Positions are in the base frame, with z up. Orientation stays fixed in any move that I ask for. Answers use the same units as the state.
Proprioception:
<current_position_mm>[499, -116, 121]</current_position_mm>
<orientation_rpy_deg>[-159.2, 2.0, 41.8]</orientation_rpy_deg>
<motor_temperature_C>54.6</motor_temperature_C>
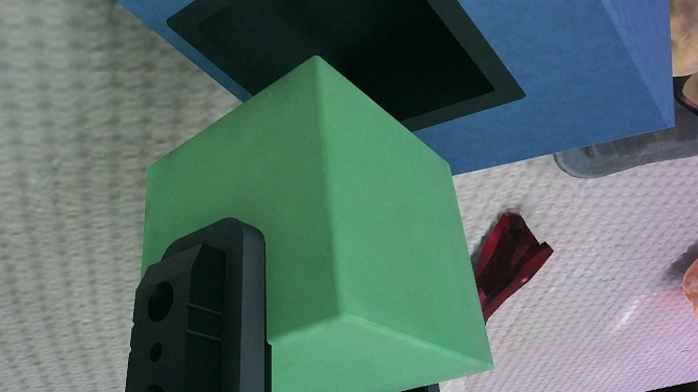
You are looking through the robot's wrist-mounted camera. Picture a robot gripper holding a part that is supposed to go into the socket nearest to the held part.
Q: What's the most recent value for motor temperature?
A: 54.6 C
